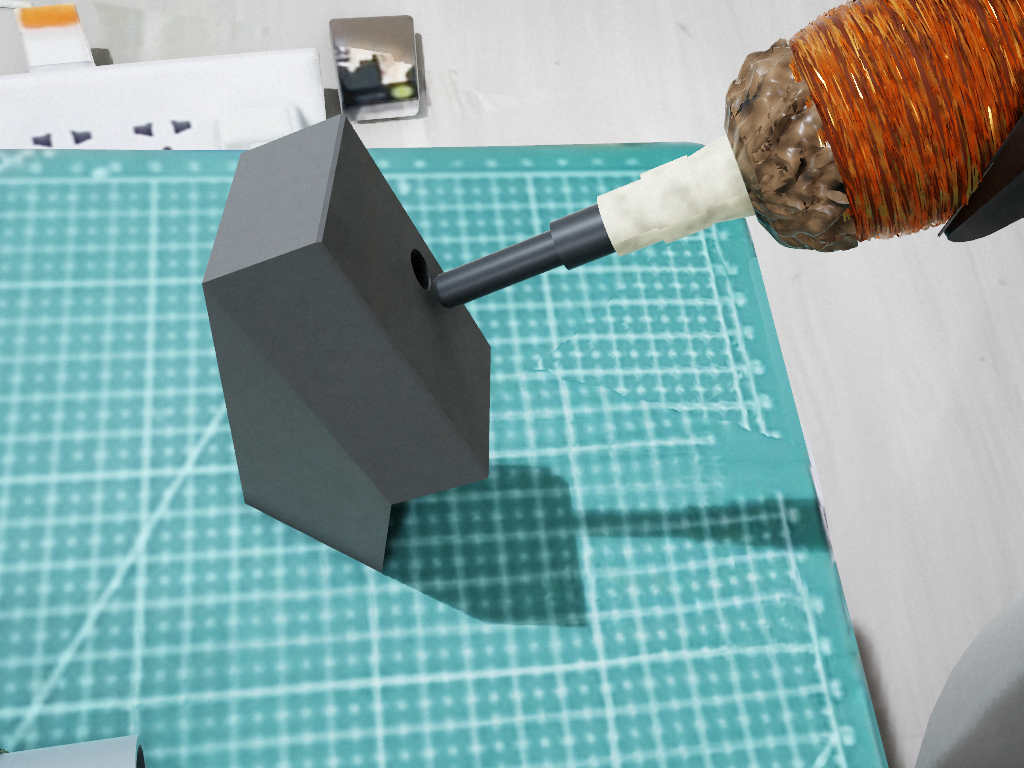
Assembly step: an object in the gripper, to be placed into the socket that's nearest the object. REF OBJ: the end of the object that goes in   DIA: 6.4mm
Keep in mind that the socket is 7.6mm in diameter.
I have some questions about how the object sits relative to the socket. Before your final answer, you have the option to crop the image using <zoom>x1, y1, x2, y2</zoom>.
<zoom>370, 170, 610, 410</zoom>
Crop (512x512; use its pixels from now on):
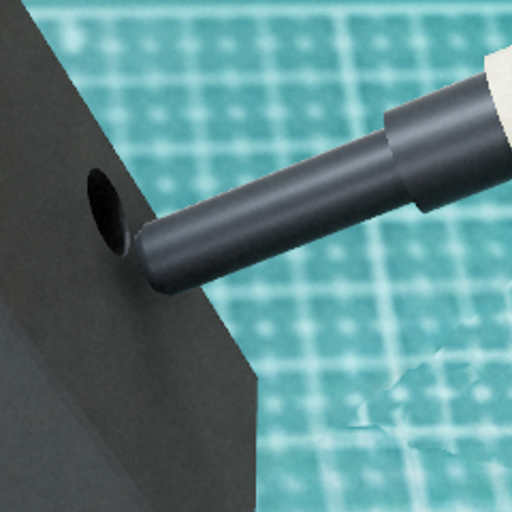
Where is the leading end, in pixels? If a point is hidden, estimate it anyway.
[149, 264]
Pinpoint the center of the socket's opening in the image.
[108, 212]
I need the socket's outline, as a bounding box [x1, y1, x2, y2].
[87, 168, 129, 256]
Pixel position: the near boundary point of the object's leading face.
[138, 268]
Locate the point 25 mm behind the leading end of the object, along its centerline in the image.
[428, 153]
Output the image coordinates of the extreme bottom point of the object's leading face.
[163, 300]
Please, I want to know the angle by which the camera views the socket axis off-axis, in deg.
70.5°
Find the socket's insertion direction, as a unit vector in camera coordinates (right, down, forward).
[-0.92, 0.27, 0.29]
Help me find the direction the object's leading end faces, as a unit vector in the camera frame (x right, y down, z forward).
[-0.91, 0.33, 0.26]
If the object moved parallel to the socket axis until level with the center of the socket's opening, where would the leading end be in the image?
[130, 270]
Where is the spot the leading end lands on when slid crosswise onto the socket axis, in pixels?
[127, 206]
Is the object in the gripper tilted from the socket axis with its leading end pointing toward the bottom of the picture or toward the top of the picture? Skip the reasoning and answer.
down
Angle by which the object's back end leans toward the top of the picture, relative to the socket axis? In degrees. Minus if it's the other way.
3.2
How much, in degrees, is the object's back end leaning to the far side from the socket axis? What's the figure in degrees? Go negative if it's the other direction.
2.1
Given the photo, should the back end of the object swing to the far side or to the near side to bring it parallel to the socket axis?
near side
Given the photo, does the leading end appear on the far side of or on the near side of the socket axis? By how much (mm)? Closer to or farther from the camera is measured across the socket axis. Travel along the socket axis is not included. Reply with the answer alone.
far side, 0.5 mm
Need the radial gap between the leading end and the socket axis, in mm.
5.1 mm
